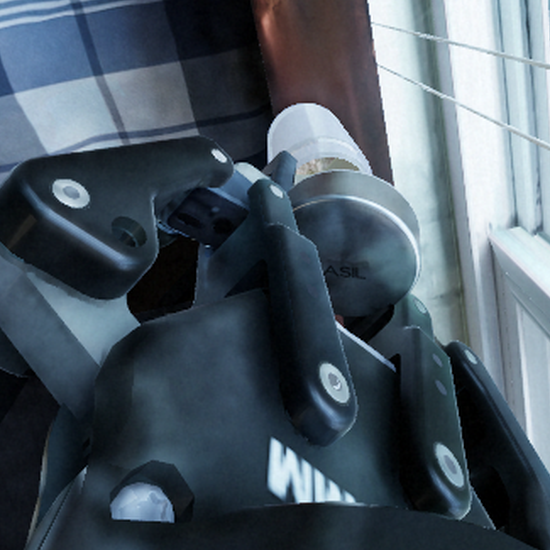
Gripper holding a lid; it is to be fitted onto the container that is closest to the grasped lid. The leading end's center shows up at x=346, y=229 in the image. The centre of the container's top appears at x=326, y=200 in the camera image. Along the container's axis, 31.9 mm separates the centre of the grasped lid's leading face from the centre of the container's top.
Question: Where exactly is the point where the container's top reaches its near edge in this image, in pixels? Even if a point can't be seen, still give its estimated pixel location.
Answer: x=310, y=154
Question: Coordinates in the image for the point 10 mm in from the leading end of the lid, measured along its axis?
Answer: x=343, y=252
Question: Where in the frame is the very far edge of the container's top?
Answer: x=342, y=243
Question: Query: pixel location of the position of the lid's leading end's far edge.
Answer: x=368, y=282
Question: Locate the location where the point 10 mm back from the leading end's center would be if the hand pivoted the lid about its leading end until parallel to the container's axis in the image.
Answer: x=353, y=246
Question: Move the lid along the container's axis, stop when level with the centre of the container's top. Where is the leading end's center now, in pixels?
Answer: x=331, y=190
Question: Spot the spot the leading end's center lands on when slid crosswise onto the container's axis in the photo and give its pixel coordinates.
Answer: x=340, y=242
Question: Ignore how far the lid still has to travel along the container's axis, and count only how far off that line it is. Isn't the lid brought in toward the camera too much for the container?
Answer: Yes
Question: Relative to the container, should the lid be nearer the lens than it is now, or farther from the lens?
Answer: Farther
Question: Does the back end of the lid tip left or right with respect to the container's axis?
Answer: left
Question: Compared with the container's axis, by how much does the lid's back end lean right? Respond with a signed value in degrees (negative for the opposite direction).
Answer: -19
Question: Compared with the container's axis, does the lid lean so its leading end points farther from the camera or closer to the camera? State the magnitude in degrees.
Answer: 8° closer
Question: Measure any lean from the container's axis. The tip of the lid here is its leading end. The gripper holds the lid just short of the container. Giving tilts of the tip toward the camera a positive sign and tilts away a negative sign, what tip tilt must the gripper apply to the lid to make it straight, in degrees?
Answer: -8°
